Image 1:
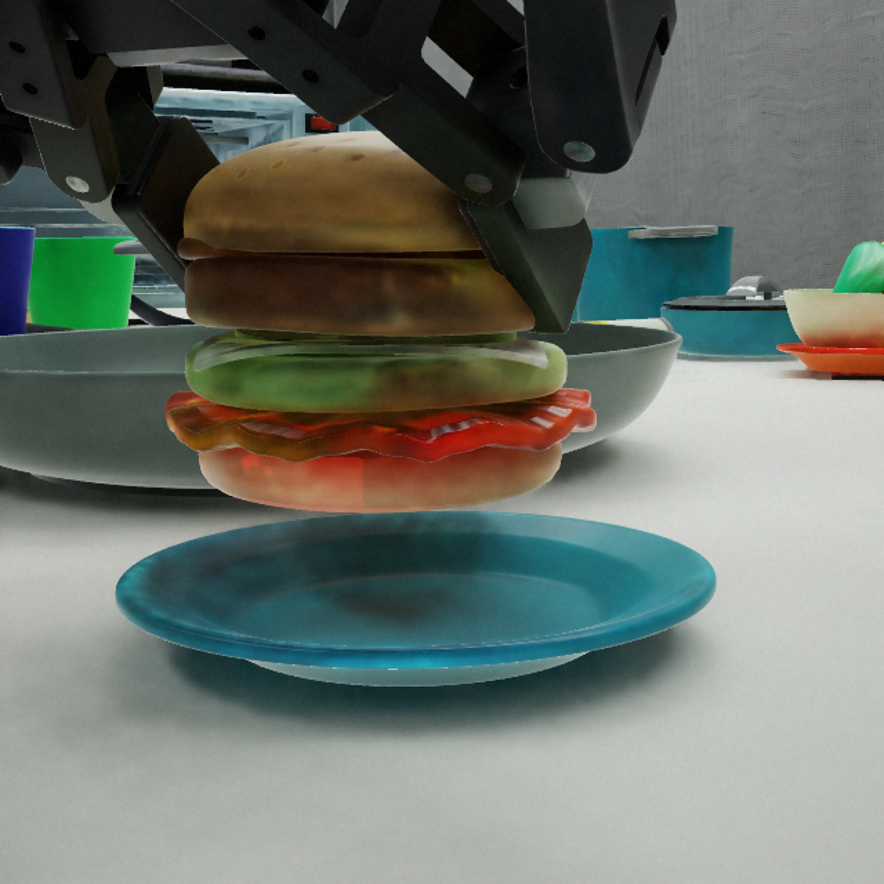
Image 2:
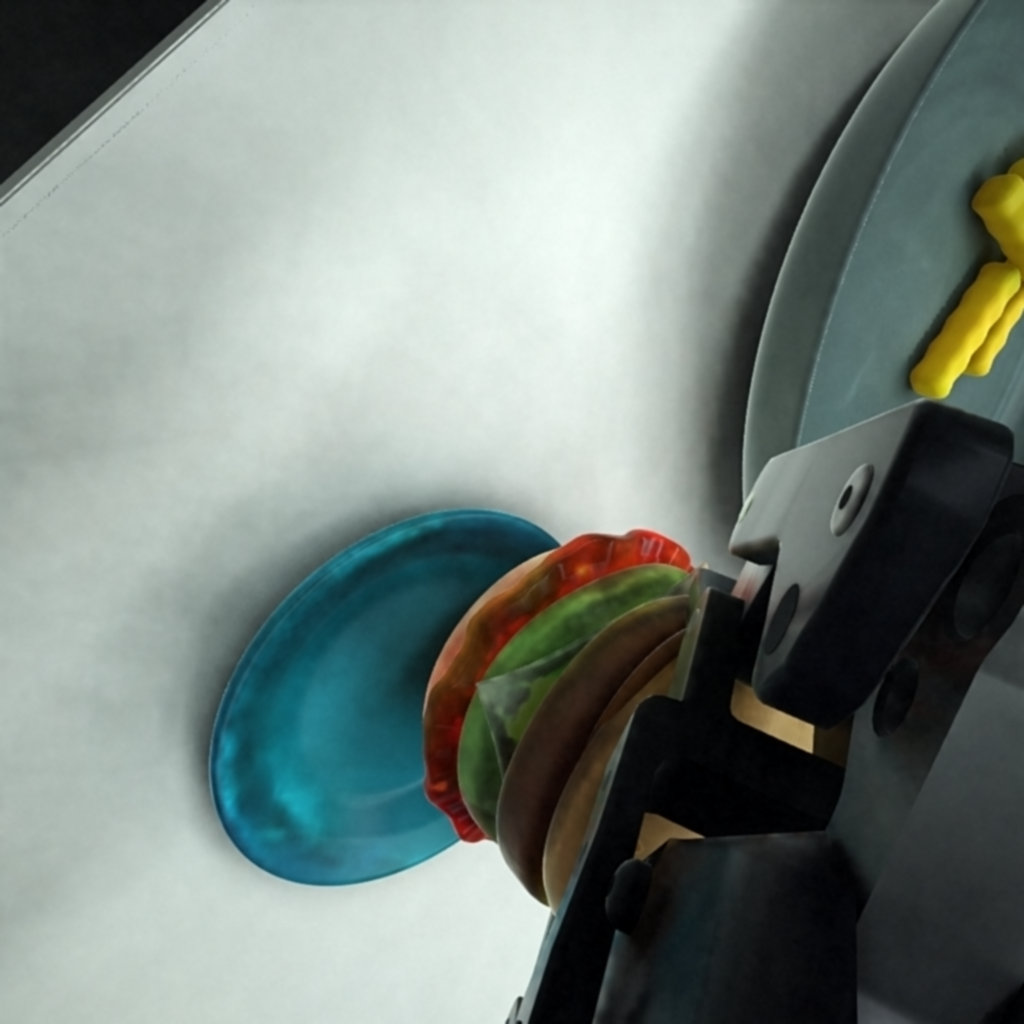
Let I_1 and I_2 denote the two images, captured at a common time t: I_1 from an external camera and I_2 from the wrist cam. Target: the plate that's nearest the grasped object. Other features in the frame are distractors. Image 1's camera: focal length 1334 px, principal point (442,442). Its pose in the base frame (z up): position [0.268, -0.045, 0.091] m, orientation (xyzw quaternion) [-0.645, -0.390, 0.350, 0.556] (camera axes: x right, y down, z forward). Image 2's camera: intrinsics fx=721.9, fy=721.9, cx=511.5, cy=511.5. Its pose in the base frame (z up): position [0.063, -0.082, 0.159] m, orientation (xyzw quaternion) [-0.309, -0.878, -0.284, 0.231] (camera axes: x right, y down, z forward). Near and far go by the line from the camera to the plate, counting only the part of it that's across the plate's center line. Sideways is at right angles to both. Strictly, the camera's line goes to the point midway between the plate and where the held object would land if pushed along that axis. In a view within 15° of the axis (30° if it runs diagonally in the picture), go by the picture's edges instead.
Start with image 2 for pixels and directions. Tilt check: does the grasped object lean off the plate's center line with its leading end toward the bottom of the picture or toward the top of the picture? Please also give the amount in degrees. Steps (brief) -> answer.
Leading end at (537,664)
20 mm back along its center line: (592,712)
If it were straight, that would be at (592,710)
The difference has a component of 1.8 px toward the bottom of the picture
At about 4.62 px/mm, that's 1.8 / 4.62 = 0.4 mm
Its back end leans asin(0.4 / 20) = 1° that way, so its leading end points toward the top of the picture
Answer: up, 1°
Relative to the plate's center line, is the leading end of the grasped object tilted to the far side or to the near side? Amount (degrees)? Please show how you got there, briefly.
If it were straight, the grasped object would be seen about 51° from end-on
It's seen about 52° from end-on
Its back end leans 52 - 51 = 1° to the far side, so its leading end points to the near side
Answer: near side, 1°
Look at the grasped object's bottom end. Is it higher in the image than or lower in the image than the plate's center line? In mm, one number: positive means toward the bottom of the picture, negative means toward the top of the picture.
-24.3
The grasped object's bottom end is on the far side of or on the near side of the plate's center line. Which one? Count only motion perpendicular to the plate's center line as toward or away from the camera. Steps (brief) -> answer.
Image 2: leading end at (537,664), plate at (432,708)
Image 1: leading end at (378,483), plate at (416,565)
Let g be the gap along the axis, d the offset away from image 2's camera, and s the offset downward in image 2
s ≈ -24.3 mm
In image 2 it looks 9.6 mm out along the axis: 0.74 g + 0.67 d + 0.06 s = 9.6
In image 1 it looks -6.8 mm across the axis (right is positive): 0.88 d + 0.48 s = -6.8
Solving: g = 9.9 mm, d = 5.5 mm
Answer: far side
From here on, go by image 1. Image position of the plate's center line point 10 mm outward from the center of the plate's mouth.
(415,507)
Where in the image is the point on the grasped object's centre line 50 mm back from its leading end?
(378,211)
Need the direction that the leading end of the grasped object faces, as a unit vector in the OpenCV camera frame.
[-0.01, 0.99, 0.15]
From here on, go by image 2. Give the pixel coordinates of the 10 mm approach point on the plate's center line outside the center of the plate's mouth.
(454,732)
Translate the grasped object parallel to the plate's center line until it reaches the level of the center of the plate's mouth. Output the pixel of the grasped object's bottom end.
(512,643)
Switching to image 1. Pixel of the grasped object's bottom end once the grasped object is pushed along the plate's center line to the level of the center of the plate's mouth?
(379,536)
